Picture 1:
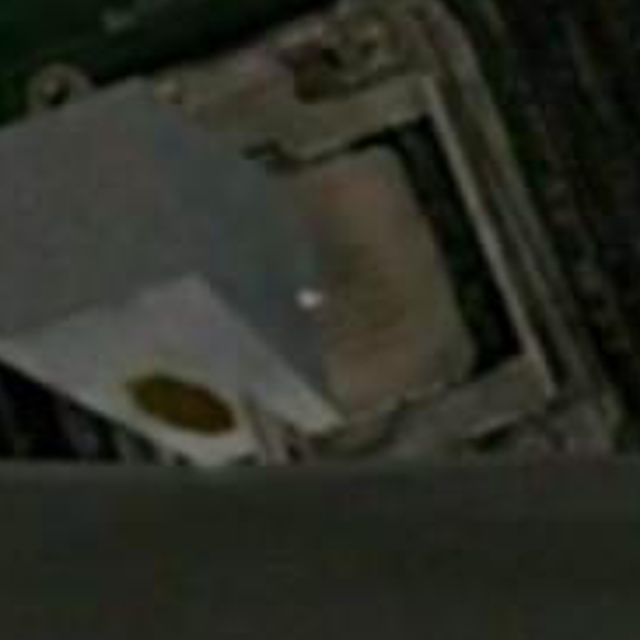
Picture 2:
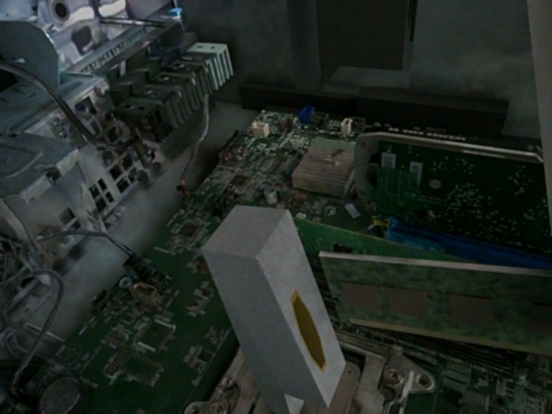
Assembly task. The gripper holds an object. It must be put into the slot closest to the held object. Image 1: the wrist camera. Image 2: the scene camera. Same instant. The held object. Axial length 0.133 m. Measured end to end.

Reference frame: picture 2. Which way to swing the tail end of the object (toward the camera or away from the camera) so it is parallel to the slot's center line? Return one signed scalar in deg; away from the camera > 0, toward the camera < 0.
-4.0
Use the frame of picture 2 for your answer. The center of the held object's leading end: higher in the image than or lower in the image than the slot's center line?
higher
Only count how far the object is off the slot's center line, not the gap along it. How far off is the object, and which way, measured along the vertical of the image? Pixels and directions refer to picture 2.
15 mm toward the top
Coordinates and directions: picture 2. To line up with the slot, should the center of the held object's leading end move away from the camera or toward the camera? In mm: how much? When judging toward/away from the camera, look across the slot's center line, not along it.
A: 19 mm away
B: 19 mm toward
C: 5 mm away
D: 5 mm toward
C
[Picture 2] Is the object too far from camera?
No
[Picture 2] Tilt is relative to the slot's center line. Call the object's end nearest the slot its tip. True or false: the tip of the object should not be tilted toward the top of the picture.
False
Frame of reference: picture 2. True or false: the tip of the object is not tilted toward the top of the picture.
True
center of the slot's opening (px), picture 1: [188, 408]
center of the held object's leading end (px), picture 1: [269, 413]
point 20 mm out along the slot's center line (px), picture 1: [246, 584]
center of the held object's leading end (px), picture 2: [330, 289]
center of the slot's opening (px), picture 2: [310, 335]
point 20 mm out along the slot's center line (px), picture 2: [371, 351]
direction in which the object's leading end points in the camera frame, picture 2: [-0.89, -0.03, 0.46]
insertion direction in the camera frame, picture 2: [-0.84, -0.07, 0.53]
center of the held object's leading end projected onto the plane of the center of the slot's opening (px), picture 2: [312, 285]
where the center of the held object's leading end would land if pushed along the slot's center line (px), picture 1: [250, 356]
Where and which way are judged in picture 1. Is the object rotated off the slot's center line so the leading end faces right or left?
left
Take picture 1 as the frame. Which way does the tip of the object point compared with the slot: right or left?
Left
